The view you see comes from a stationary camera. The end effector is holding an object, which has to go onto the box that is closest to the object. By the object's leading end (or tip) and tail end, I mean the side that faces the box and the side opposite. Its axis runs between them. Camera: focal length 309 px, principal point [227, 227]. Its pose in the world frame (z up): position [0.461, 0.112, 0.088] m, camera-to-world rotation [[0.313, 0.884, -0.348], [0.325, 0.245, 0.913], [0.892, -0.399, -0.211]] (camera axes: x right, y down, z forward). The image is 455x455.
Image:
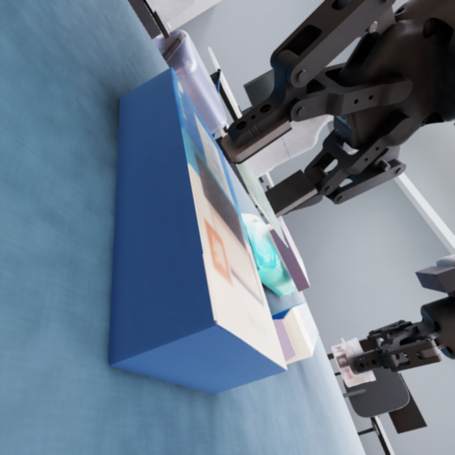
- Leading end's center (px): [249, 183]
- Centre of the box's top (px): [222, 196]
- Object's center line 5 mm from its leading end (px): [256, 179]
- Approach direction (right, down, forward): [-0.89, 0.40, 0.21]
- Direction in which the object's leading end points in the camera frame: [-0.85, 0.49, 0.20]
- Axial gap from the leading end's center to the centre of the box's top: 21 mm
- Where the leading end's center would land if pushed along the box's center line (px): [222, 196]
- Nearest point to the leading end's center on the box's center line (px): [249, 183]
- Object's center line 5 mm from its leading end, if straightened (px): [256, 180]
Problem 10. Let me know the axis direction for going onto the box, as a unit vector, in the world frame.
[0.00, 0.00, -1.00]
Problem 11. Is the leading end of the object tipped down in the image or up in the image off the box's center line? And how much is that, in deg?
Down, 5.9°
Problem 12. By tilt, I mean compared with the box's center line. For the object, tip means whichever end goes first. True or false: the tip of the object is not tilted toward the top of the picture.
True
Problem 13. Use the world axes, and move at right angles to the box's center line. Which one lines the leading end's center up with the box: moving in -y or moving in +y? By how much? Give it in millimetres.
+y, 1 mm
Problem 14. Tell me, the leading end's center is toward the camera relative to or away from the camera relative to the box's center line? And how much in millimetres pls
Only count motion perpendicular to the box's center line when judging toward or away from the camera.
Can't tell exactly from this view: probably between 11 mm toward and 5 mm away. I'd look again from closer, or from another side.
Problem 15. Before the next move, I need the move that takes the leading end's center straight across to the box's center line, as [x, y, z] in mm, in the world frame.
[-0.5, 0.9, 0.0]
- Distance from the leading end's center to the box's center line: 1 mm
